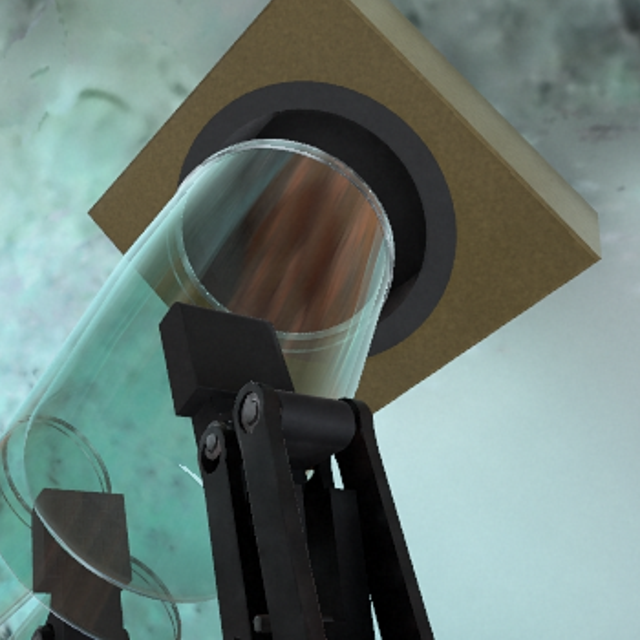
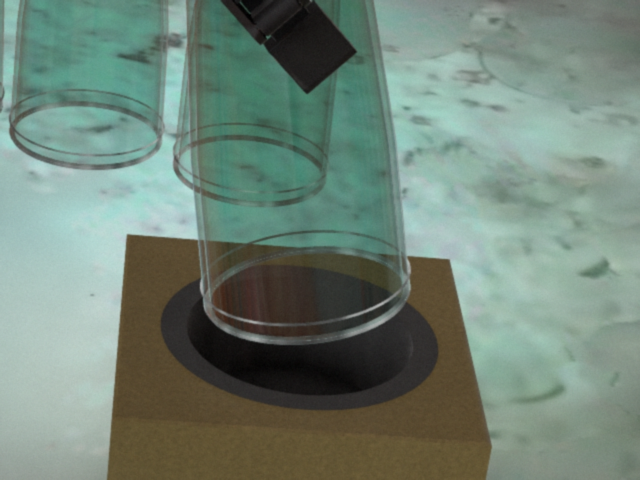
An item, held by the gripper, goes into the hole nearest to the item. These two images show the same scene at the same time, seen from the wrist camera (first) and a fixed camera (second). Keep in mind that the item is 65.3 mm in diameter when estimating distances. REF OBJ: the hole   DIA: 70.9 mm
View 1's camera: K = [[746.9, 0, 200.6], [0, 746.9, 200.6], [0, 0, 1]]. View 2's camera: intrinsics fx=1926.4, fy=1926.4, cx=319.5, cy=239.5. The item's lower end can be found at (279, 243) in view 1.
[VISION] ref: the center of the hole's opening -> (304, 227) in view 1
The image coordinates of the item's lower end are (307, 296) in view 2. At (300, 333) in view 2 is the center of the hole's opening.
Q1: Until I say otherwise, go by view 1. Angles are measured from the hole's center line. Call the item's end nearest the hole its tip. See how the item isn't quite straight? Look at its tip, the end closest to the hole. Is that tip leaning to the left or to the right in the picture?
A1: Left
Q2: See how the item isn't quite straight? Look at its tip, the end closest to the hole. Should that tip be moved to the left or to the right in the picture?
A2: Right
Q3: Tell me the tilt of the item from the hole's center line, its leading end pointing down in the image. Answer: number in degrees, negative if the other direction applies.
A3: -10
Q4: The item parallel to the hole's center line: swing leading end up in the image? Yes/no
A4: no
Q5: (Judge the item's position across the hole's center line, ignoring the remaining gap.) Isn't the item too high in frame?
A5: No
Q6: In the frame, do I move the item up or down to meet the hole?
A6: up
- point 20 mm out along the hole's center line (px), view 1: (280, 247)
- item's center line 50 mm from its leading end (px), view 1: (225, 342)
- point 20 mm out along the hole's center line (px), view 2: (307, 277)
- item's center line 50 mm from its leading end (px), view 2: (293, 147)
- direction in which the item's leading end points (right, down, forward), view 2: [0.08, 0.90, 0.42]
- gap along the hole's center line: 11.2 mm
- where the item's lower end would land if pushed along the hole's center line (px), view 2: (303, 327)
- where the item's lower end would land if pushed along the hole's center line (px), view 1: (292, 232)
